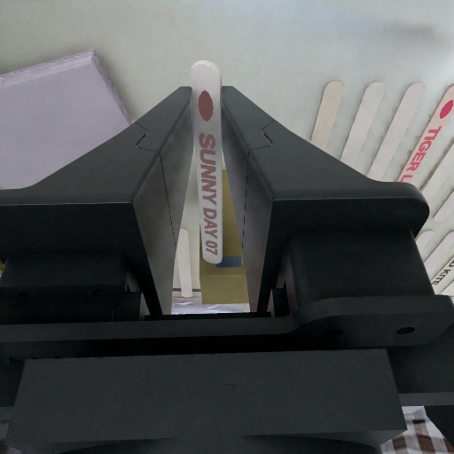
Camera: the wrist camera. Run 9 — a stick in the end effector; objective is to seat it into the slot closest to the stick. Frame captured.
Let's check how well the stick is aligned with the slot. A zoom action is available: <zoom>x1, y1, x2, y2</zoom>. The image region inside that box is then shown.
<zoom>170, 210, 270, 310</zoom>
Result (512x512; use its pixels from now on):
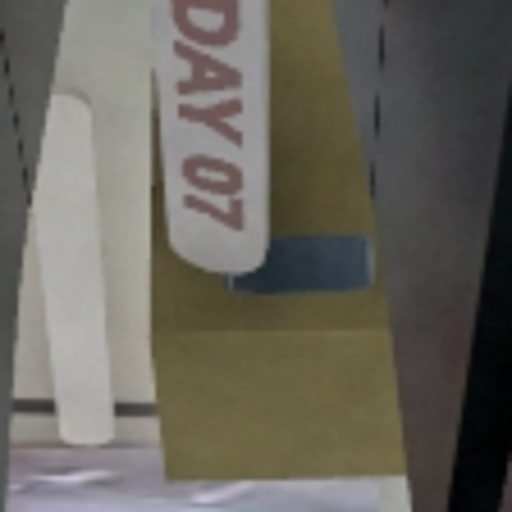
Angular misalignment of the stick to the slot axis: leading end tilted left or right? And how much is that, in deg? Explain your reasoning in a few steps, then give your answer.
Leading end at [219, 264]
30 mm back along its center line: [212, 89]
If it were straight, that would be at [209, 93]
The difference has a component of 3.0 px right
At about 11.25 px/mm, that's 3.0 / 11.25 = 0.3 mm
Its rear end leans asin(0.3 / 30) = 1° that way, so its leading end points left
=> 1° left
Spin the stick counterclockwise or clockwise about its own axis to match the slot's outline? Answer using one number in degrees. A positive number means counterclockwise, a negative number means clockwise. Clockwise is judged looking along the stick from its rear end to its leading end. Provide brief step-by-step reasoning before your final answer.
Across its leading end, its midline runs from [184, 257] to [254, 271]
Matched to the slot, that would run from [183, 265] to [255, 263]
So it's rolled about 14° clockwise
=> 14
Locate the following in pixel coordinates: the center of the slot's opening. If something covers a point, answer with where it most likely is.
[298, 264]
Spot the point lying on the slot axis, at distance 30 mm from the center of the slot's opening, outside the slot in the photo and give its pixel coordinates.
[298, 93]
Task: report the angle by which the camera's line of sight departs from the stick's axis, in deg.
31
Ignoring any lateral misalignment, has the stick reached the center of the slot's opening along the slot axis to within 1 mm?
yes
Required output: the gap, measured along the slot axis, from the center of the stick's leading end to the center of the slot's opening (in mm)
0.4
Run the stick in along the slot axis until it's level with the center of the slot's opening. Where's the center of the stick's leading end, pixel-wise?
[219, 266]
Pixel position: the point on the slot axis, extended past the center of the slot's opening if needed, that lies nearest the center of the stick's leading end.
[298, 262]
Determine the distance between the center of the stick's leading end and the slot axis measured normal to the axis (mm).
7.9
